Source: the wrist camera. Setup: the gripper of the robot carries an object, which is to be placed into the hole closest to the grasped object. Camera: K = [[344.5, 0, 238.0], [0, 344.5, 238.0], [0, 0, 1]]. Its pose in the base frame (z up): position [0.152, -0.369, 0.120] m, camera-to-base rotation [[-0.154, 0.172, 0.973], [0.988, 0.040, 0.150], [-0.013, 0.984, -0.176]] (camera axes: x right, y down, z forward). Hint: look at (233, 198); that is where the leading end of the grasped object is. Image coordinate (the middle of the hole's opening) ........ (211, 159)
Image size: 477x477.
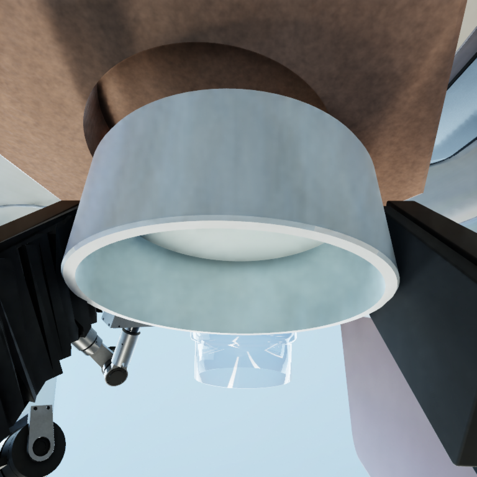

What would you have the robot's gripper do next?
Shift the object 7.0 mm left and 7.0 mm away from the camera. Then guide it straight in.
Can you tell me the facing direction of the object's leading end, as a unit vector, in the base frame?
[0.30, 0.06, -0.95]
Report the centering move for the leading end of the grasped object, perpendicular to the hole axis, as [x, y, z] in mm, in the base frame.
[7.2, -6.5, 1.9]
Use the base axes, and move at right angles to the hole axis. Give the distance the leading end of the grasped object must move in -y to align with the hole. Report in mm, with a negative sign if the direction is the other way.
+6.5
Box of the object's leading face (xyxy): [94, 84, 372, 254]
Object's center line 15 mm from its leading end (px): (231, 250)
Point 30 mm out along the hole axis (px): (203, 248)
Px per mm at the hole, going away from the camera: 2.3
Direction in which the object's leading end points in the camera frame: [0.03, -0.88, 0.47]
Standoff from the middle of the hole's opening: 18.5 mm
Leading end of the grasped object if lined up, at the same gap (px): (206, 211)
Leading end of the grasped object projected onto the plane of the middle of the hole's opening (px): (236, 144)
